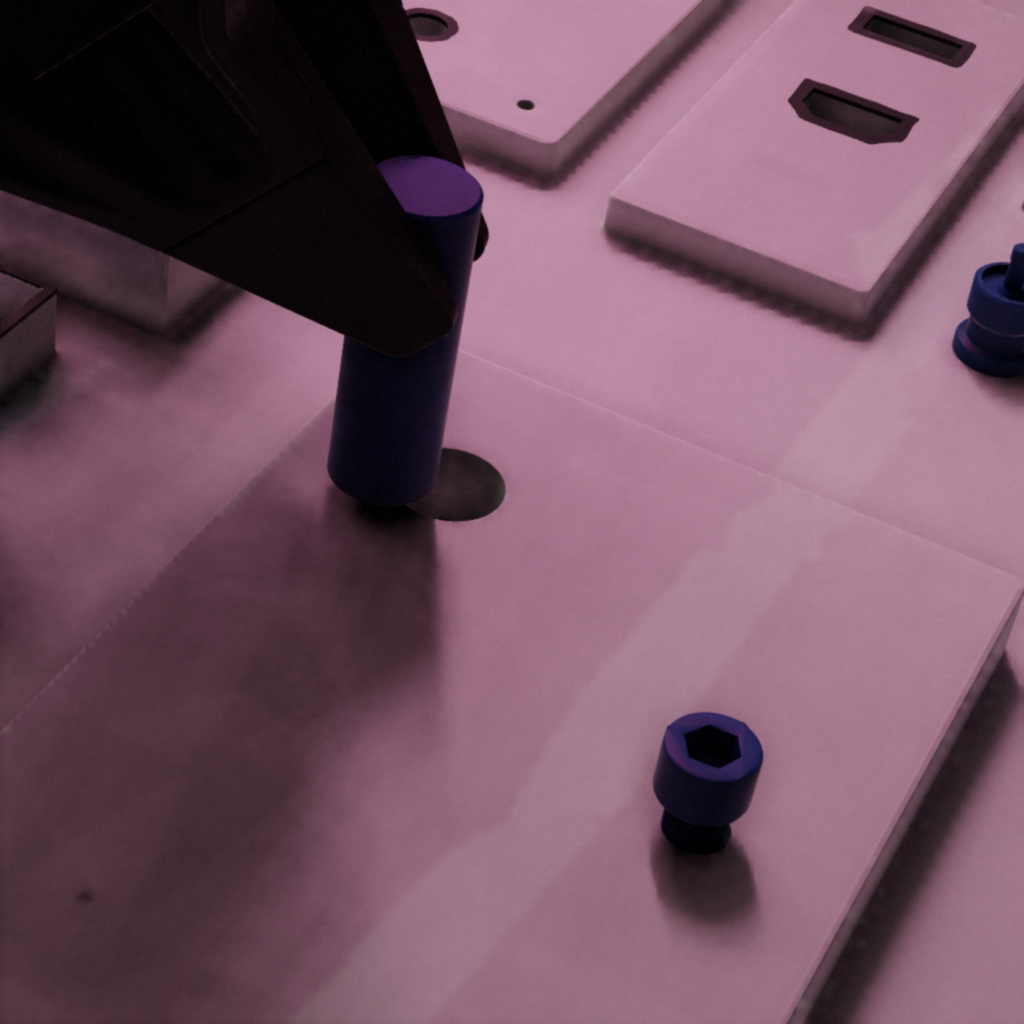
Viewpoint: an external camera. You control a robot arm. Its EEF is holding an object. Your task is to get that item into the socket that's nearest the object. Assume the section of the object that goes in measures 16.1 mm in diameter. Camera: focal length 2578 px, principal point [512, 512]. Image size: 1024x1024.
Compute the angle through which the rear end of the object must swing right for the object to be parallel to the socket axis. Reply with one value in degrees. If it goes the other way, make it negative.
-1
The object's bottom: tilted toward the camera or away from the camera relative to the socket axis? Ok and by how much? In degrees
1° toward
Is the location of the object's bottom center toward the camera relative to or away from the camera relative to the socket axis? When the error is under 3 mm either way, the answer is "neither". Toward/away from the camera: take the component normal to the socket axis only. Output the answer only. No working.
Toward
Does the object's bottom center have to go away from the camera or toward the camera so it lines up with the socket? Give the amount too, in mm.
4 mm away
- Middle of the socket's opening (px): [448, 483]
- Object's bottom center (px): [381, 473]
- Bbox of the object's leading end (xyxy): [327, 439, 436, 508]
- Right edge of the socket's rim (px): [505, 491]
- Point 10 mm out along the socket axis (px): [456, 430]
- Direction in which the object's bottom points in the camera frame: [-0.15, 0.77, 0.62]
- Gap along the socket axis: 4 mm
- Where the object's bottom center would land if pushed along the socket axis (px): [379, 492]
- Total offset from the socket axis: 11 mm
